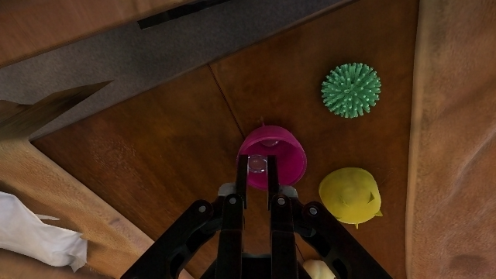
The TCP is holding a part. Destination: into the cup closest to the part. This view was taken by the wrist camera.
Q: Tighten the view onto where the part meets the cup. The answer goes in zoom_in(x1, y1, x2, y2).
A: zoom_in(160, 60, 340, 240)
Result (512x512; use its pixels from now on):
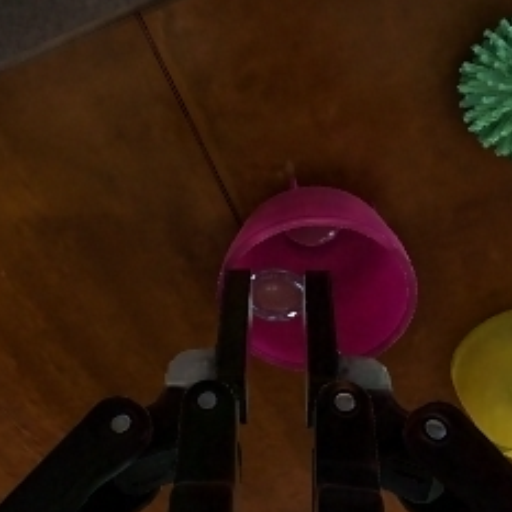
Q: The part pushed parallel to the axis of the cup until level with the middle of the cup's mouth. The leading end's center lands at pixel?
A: [276, 283]
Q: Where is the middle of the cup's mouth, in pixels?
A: [316, 302]
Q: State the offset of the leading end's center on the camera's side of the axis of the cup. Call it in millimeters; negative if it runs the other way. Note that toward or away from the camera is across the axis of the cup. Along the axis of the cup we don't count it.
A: 7.6
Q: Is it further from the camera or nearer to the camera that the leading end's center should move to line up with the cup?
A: Further
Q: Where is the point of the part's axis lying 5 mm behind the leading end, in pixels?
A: [275, 300]
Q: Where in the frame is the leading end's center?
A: [275, 288]
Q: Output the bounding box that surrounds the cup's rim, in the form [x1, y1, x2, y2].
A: [225, 226, 409, 367]
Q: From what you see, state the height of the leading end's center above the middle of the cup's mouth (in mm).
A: 2.1 mm
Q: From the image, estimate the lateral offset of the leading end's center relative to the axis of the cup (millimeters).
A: 13.8 mm
